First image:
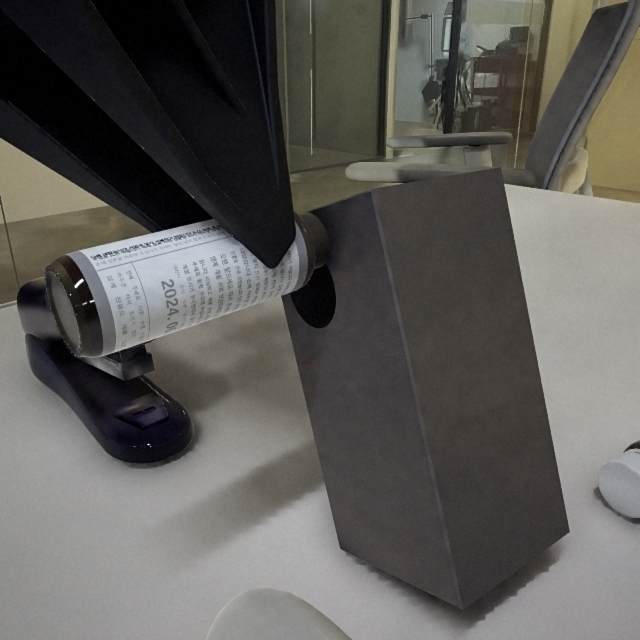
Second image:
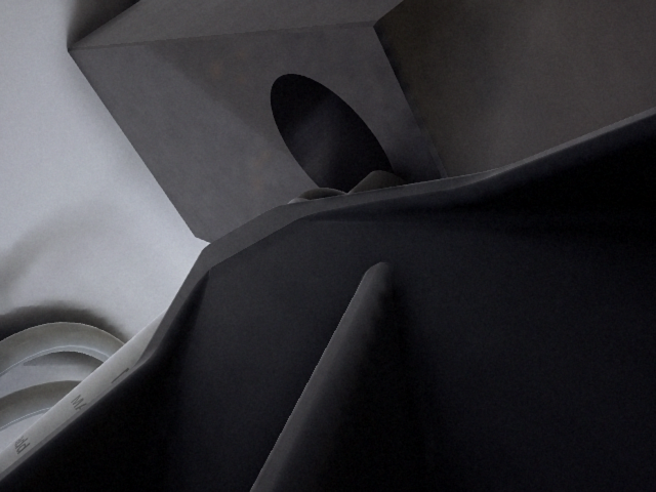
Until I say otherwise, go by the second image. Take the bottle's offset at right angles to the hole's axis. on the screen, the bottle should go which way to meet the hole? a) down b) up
b
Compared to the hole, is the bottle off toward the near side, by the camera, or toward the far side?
Toward the near side, 8 mm.
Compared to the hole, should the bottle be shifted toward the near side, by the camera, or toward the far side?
Toward the far side, 8 mm.
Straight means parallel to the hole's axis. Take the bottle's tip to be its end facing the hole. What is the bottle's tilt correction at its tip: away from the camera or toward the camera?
The tip needs 3.9° away from the camera.
